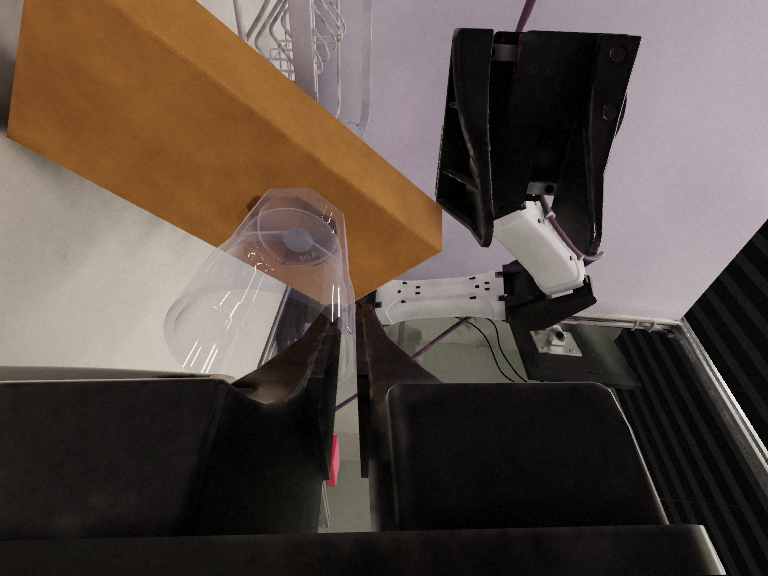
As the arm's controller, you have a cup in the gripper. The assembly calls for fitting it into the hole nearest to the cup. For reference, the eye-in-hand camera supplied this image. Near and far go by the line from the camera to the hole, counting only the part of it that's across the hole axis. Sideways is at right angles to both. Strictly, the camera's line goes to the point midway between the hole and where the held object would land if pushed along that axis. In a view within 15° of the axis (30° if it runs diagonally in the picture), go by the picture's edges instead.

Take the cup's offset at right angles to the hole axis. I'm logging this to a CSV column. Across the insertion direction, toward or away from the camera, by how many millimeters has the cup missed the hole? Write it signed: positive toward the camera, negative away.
14
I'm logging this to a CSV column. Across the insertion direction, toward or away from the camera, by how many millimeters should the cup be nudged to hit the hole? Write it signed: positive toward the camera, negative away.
-14
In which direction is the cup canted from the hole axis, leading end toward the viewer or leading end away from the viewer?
away
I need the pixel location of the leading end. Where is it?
(299, 230)
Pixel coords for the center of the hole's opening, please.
(289, 234)
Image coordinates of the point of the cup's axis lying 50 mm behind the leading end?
(277, 305)
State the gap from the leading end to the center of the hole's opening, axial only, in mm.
7 mm
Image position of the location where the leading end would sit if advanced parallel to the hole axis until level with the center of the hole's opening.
(302, 219)
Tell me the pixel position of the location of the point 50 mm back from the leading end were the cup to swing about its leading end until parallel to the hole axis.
(273, 320)
